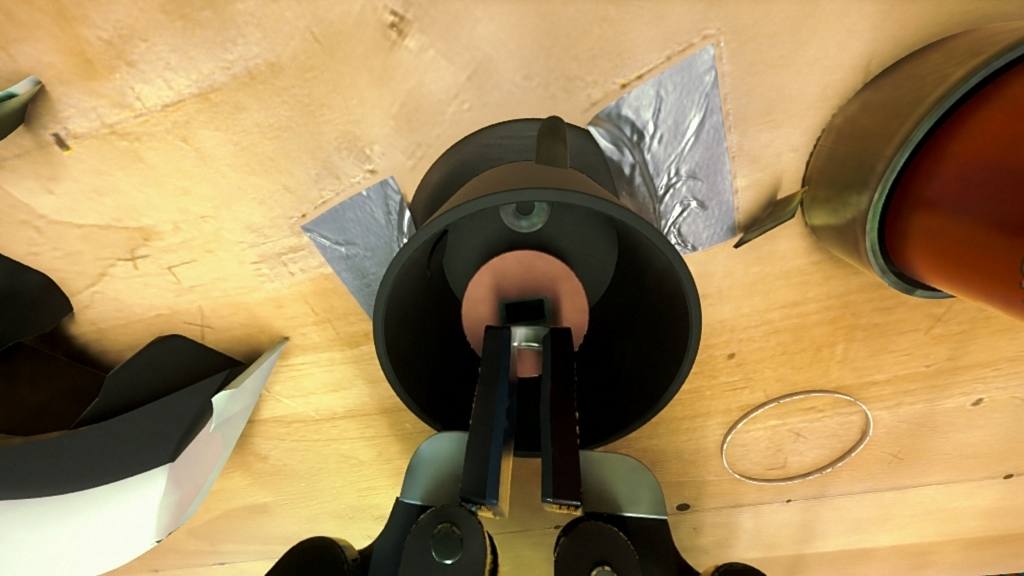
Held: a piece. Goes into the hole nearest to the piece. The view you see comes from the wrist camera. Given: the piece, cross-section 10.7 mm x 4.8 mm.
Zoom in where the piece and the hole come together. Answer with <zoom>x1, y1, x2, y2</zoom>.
<zoom>460, 270, 610, 420</zoom>
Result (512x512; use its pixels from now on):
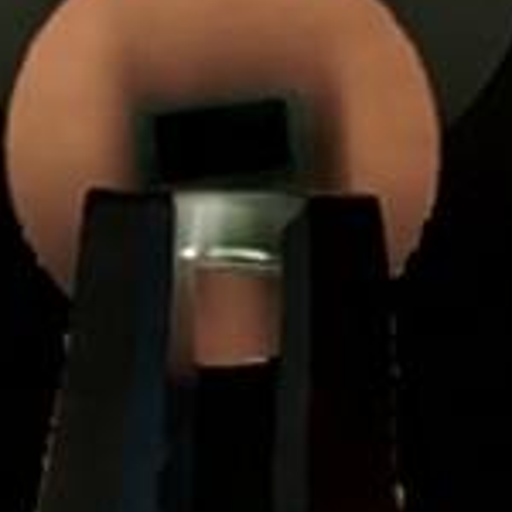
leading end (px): [251, 247]
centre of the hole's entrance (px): [220, 147]
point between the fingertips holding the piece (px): [242, 260]
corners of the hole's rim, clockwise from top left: [142, 116], [286, 95], [299, 179], [154, 199]
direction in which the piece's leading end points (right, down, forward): [0.10, 0.22, 0.97]
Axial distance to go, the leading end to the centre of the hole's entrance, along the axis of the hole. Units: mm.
Can't tell exactly from nearly end-on: probably 2 to 14 mm. A side view would settle it.
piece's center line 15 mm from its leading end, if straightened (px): [255, 279]
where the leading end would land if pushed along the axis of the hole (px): [249, 237]
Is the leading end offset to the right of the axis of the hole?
yes
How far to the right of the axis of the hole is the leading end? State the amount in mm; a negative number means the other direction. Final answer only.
2.8
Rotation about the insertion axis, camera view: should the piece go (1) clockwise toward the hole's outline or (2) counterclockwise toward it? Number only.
2
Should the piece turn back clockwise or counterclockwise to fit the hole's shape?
counterclockwise
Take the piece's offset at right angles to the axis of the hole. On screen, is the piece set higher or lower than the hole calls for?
lower
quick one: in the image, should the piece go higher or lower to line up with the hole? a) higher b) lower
a
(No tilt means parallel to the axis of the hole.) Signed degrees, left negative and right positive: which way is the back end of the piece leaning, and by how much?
-3°
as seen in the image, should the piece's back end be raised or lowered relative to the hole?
it should be lowered.
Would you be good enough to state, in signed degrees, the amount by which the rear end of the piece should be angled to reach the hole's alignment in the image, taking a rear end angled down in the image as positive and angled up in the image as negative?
+13°
